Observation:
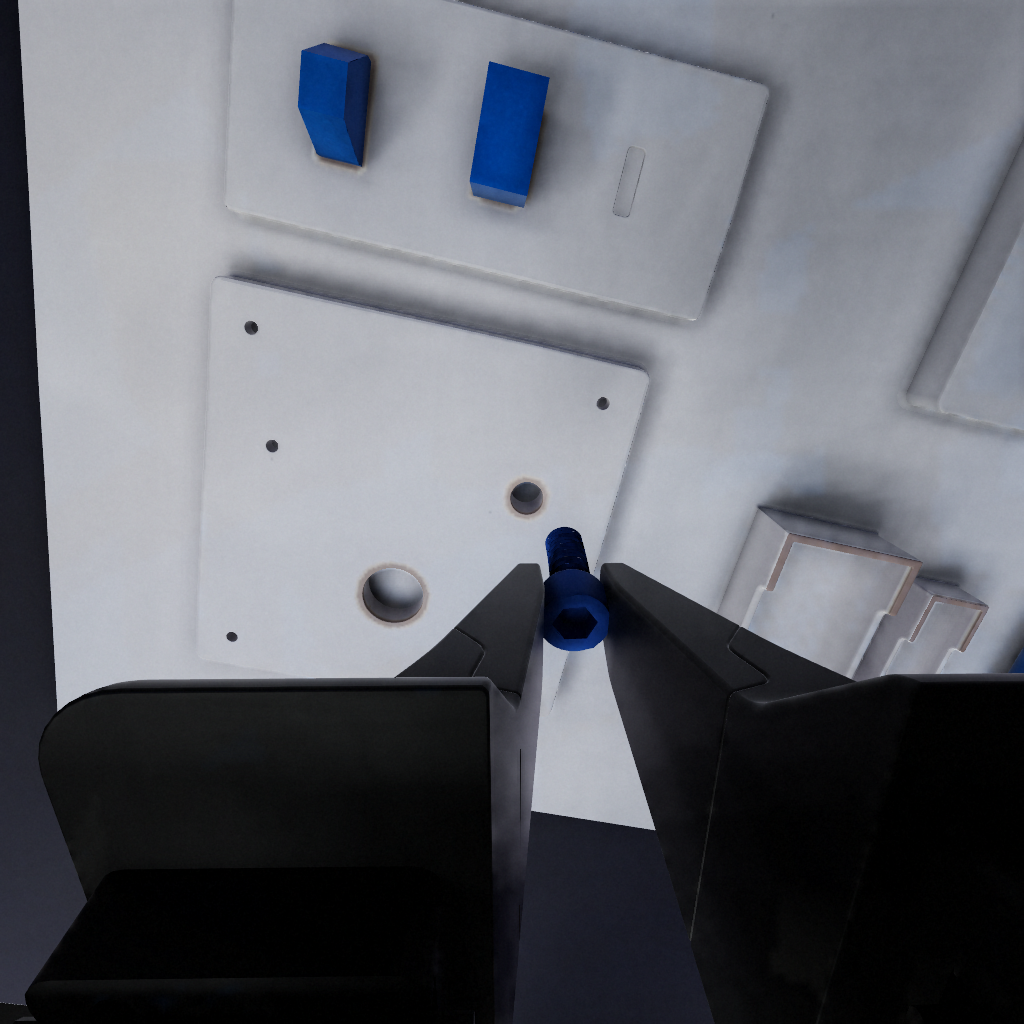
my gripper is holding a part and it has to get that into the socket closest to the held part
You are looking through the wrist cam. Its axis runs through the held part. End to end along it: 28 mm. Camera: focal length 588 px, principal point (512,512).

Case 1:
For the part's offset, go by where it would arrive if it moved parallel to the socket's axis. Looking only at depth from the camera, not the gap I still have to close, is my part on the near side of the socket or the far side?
It's on the near side.
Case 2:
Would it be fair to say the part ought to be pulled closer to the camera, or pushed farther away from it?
pushed
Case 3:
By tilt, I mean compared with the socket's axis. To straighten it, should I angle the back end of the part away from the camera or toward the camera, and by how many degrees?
Toward the camera, 6 degrees
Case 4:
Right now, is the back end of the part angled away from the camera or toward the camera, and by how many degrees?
Away from the camera, 6 degrees
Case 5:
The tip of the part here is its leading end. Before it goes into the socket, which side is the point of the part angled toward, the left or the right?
It's angled toward the right.
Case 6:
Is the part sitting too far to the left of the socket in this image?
No
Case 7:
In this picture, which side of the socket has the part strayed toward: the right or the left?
It has strayed toward the right.
